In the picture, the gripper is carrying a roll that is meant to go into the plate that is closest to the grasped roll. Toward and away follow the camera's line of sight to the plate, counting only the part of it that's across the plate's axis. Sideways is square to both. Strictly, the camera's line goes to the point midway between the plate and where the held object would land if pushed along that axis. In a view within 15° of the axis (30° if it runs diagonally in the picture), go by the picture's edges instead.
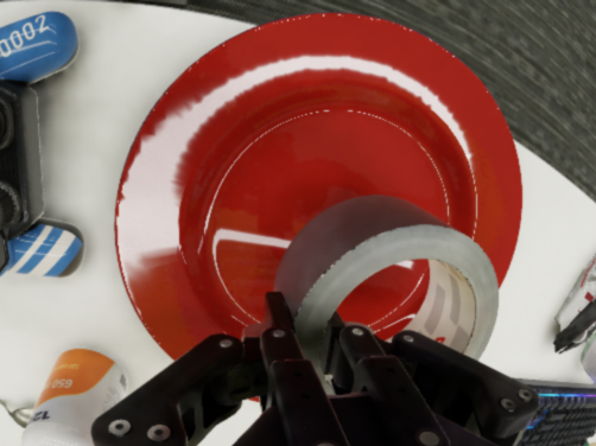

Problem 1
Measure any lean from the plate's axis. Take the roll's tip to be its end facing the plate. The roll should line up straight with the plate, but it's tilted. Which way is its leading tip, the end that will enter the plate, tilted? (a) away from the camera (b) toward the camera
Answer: a
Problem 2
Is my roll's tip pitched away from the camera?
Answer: Yes.
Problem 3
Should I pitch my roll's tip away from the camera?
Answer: No.
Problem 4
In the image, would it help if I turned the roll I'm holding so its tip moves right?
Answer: Yes
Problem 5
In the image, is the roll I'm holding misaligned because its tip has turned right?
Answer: No
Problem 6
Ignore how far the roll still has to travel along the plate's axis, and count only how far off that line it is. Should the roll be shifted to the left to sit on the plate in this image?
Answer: Yes
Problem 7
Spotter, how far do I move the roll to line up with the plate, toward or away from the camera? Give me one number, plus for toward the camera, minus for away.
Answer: +10.5 mm
